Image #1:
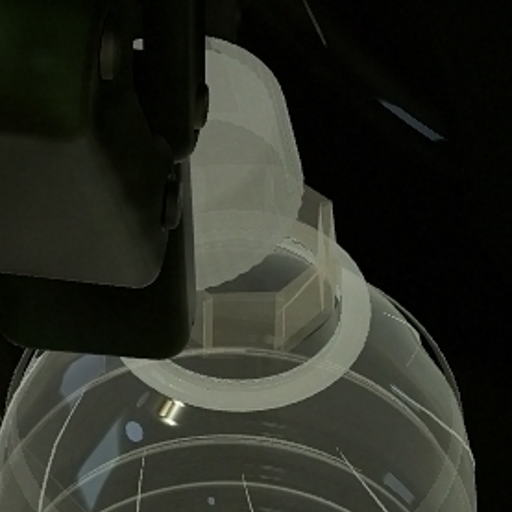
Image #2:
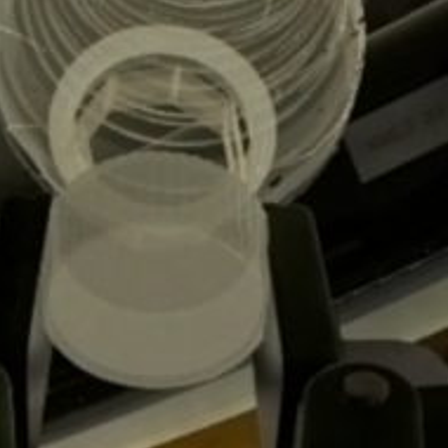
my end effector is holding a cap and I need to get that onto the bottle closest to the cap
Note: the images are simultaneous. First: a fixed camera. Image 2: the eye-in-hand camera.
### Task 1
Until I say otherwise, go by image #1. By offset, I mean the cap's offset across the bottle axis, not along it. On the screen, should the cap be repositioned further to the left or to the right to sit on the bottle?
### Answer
It should be repositioned further to the right.
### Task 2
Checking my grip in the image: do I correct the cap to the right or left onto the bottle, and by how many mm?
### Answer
Right, 7.1 mm
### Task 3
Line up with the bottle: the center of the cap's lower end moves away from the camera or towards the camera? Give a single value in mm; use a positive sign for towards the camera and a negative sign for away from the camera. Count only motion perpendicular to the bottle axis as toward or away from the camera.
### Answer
0.1
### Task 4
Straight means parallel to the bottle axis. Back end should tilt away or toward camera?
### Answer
away
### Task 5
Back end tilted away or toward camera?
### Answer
toward
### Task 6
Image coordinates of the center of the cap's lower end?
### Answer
(180, 199)
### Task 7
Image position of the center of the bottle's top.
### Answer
(240, 231)
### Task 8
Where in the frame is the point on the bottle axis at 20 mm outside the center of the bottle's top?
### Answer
(243, 107)
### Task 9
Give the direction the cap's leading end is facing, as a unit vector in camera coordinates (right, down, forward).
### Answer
[0.15, 0.64, 0.75]
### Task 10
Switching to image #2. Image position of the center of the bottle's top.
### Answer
(153, 175)
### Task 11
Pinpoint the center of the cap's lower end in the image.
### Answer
(157, 241)
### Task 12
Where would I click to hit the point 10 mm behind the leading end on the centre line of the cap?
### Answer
(156, 292)
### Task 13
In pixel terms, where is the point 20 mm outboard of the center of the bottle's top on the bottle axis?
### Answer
(140, 252)
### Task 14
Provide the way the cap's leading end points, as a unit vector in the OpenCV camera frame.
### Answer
[0.01, -0.43, 0.90]
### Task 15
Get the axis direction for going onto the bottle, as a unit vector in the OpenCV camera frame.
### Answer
[0.08, -0.27, 0.96]
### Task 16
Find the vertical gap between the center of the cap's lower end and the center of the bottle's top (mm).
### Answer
5.0
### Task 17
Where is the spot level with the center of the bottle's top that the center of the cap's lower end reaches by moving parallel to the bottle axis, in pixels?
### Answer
(159, 222)
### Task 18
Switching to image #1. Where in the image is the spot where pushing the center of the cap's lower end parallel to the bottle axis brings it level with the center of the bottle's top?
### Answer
(179, 229)
